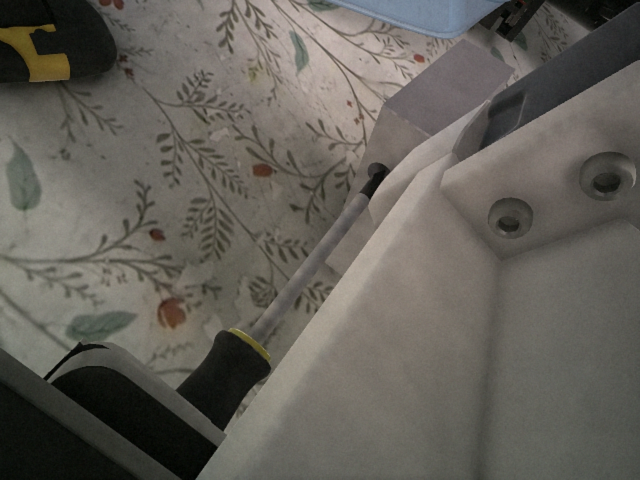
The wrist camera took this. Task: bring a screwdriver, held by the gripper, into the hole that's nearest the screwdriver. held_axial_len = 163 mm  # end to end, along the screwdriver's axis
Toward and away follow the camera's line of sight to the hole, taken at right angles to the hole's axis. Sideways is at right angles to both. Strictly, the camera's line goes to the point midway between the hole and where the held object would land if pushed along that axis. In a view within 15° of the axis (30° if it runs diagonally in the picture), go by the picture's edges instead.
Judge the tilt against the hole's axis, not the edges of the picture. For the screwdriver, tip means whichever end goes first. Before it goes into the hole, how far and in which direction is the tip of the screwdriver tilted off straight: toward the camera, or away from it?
8° toward the camera

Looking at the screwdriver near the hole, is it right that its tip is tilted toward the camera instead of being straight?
Yes

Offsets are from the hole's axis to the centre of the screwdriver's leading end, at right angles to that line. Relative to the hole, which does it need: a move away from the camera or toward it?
away

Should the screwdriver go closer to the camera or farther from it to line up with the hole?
Farther

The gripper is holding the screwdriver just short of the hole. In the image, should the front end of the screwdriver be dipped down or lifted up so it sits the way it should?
down

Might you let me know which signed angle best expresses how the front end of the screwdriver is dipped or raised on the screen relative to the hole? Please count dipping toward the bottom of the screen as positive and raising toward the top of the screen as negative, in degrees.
-7°
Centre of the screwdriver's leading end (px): (384, 171)
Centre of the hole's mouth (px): (379, 175)
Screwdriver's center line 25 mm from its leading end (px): (347, 219)
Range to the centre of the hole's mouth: 17.5 cm

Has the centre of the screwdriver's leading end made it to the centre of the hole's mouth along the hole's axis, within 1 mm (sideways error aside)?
Yes
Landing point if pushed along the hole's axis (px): (385, 169)
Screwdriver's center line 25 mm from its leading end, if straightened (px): (344, 209)
